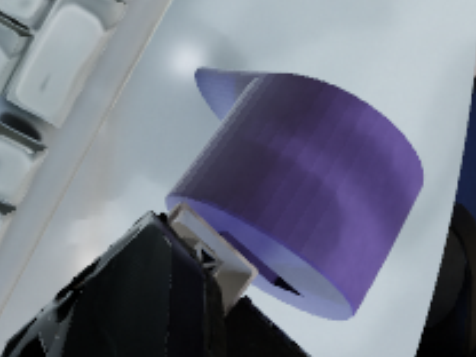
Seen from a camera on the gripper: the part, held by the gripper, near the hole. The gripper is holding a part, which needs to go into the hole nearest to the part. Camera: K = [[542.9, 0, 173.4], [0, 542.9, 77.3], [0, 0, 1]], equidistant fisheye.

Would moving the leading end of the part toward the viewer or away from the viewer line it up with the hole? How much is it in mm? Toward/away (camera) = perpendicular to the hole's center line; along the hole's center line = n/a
Away, 2 mm

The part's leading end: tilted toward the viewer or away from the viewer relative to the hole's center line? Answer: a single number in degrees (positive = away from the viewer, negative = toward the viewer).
1

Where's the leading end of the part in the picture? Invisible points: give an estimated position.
(212, 235)

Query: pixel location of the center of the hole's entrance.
(255, 263)

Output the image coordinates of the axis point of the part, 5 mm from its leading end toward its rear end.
(198, 254)

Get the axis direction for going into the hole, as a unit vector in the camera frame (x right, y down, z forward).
[0.58, -0.71, 0.40]

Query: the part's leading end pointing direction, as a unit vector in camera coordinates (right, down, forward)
[0.61, -0.69, 0.40]

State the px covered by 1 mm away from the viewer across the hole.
1.1

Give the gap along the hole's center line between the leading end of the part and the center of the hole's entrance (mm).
1 mm

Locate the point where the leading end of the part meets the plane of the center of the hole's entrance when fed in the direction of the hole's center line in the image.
(214, 233)

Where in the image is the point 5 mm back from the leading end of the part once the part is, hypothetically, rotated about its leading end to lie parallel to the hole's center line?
(199, 254)
